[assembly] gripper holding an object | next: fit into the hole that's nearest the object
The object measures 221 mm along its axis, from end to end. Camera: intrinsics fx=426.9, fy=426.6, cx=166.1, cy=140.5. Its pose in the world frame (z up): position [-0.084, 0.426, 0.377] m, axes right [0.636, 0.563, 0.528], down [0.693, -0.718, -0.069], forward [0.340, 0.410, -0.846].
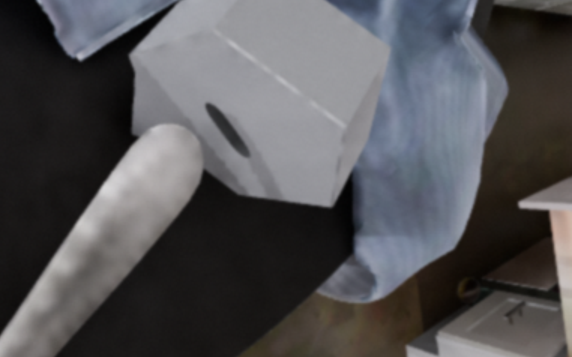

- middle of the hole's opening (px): (228, 131)
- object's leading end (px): (192, 134)
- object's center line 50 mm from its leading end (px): (57, 309)
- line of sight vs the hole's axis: 60 degrees
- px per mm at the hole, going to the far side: 1.8
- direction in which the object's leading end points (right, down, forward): [0.59, -0.75, 0.29]
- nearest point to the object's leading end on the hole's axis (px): (205, 164)
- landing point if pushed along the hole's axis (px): (218, 100)

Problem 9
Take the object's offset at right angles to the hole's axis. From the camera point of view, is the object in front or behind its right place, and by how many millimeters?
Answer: In front, 9.9 mm

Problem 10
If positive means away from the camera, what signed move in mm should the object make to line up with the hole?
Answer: +9.9 mm

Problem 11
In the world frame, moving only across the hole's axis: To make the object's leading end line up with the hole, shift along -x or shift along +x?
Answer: +x

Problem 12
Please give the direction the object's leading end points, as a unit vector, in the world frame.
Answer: [-0.04, 0.99, 0.12]

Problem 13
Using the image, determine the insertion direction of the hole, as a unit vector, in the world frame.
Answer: [0.00, 1.00, 0.00]

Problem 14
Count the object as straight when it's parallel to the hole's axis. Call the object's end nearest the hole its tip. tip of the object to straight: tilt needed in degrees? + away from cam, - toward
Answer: +7°

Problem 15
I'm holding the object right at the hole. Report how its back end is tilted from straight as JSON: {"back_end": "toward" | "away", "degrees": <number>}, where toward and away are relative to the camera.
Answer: {"back_end": "away", "degrees": 7}
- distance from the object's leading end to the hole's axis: 12.2 mm
